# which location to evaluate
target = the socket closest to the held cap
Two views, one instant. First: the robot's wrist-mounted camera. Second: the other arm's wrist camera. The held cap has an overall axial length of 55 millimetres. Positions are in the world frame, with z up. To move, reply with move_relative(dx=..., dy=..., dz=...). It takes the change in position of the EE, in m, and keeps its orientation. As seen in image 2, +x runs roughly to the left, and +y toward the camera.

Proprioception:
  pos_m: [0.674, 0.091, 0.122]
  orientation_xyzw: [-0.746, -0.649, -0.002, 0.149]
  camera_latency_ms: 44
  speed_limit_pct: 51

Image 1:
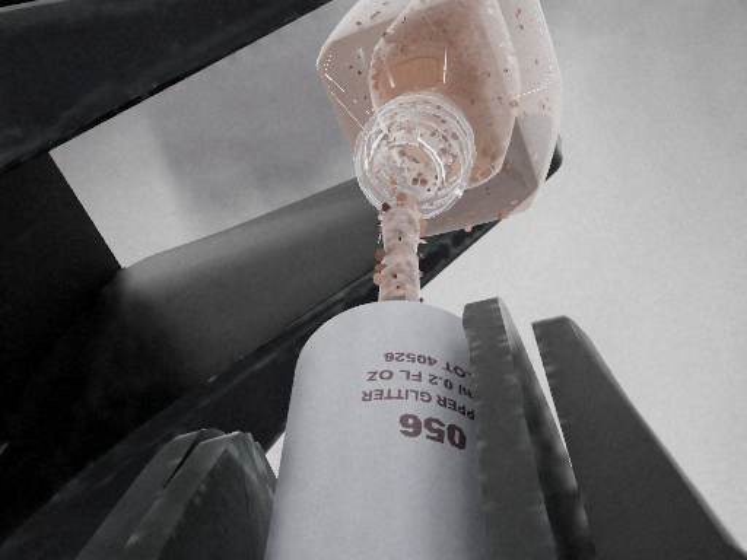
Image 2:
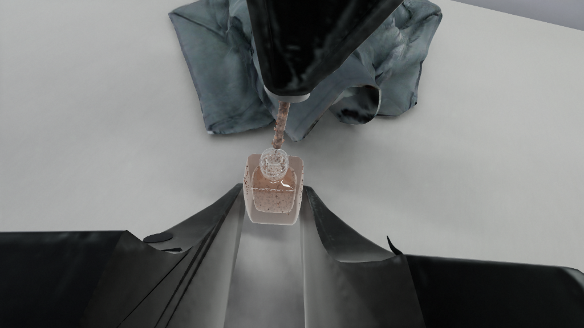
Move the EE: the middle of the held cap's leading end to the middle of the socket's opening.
move_relative(dx=0.001, dy=0.000, dz=-0.006)
